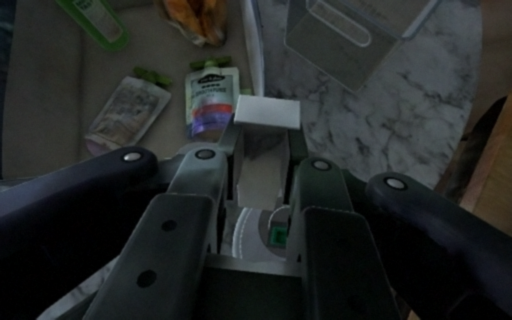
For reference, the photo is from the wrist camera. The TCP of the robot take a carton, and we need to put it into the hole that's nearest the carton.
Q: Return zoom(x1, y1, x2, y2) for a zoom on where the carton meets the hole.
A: zoom(130, 100, 350, 320)
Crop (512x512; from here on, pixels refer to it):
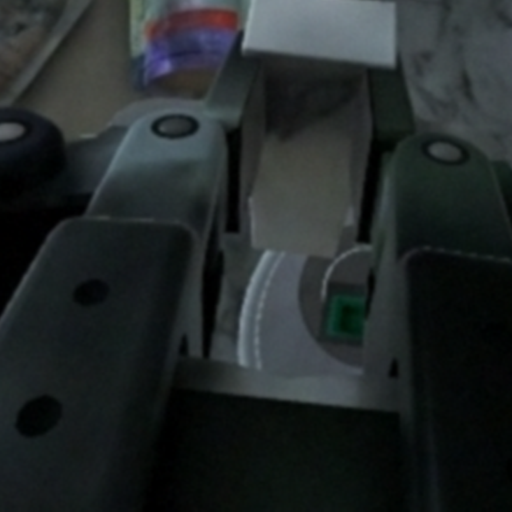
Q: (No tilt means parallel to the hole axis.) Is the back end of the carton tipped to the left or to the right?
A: right
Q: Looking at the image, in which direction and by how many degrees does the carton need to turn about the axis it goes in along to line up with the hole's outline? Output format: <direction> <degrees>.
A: clockwise 5
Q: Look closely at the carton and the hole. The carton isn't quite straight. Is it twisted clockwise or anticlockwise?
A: anticlockwise
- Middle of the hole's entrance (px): (361, 318)
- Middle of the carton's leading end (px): (295, 231)
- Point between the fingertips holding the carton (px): (314, 81)
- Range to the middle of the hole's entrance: 27.9 cm
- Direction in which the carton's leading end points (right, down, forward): [-0.04, 0.53, 0.85]
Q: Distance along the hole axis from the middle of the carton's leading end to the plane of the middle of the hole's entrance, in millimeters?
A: Unclear at this size: roughly 99 to 128 mm. A closer look would settle it.
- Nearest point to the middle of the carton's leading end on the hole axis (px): (296, 232)
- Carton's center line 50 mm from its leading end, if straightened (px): (238, 155)
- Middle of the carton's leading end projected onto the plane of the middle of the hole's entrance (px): (360, 317)
